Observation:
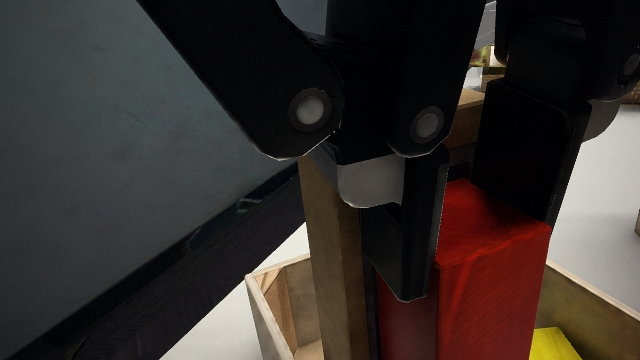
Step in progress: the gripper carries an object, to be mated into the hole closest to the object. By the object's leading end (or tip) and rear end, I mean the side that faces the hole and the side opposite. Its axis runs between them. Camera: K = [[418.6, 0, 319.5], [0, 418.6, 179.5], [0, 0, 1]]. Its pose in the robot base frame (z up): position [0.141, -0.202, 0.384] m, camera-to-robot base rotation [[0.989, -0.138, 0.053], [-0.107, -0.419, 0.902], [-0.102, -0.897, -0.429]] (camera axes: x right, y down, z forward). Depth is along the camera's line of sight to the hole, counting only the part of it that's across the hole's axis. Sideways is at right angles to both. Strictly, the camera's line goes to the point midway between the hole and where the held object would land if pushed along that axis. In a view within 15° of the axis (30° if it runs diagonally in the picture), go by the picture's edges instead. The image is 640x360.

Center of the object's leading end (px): (418,275)
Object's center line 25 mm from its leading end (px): (478,336)
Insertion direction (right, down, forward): [-0.38, -0.36, 0.85]
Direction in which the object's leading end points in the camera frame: [-0.36, -0.38, 0.85]

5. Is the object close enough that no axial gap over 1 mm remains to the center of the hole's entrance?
Yes
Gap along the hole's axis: 0.7 mm
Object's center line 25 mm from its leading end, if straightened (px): (480,334)
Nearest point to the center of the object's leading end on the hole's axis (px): (422,270)
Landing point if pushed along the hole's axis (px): (417,274)

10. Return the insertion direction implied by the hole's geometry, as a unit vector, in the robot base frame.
[-0.29, 0.96, 0.00]

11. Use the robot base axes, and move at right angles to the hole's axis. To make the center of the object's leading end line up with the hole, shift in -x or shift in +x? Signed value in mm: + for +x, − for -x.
1.0

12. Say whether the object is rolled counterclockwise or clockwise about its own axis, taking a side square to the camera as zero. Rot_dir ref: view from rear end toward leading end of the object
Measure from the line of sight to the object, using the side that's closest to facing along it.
Clockwise

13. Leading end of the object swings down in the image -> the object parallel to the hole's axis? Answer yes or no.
Yes

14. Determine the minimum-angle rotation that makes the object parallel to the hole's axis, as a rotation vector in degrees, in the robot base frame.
[-1, 0, 1]

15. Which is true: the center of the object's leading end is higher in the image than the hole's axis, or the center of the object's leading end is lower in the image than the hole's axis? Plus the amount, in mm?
Lower, 1.9 mm

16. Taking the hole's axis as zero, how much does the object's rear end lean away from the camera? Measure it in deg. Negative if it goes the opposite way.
0

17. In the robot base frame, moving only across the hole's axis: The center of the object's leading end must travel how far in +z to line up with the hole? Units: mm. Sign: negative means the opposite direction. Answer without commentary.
1.7
